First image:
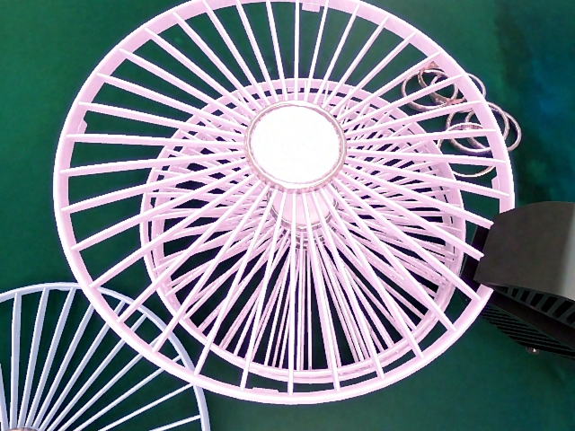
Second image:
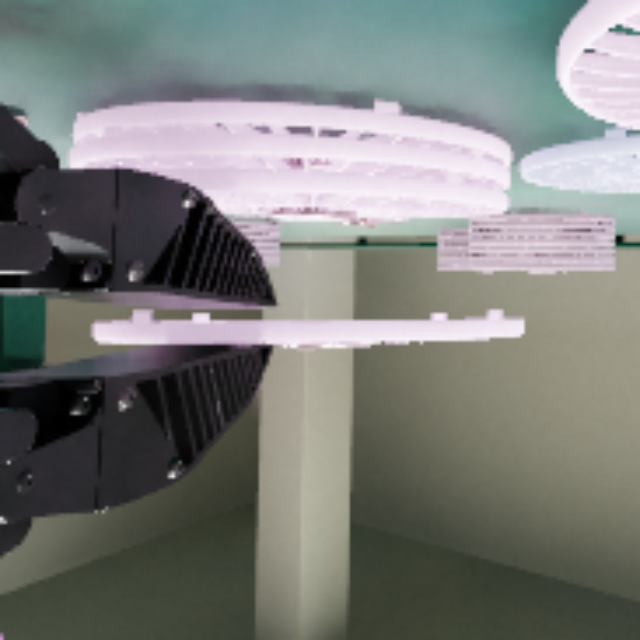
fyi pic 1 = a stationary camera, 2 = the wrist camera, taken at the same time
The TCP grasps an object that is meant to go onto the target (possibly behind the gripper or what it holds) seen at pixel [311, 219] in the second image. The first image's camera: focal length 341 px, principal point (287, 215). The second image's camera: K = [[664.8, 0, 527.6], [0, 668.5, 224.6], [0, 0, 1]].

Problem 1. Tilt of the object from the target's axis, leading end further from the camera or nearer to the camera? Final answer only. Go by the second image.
Further

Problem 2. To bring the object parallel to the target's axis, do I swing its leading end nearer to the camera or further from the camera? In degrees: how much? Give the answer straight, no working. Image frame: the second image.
Nearer, 5°
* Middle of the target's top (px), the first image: (303, 194)
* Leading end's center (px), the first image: (292, 161)
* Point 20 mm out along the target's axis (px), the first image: (305, 170)
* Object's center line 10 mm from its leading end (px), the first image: (295, 145)
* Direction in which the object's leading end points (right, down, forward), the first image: [-0.08, 0.33, 0.94]
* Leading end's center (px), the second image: (328, 312)
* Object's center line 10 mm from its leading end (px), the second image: (327, 340)
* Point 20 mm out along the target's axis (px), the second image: (310, 275)
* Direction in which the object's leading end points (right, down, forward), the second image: [-0.01, -0.99, 0.14]
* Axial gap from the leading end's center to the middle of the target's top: 33 mm
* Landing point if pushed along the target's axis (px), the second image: (330, 219)
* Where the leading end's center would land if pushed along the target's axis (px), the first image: (290, 203)

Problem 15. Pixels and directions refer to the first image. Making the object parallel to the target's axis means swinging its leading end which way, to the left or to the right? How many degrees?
Right, 4°
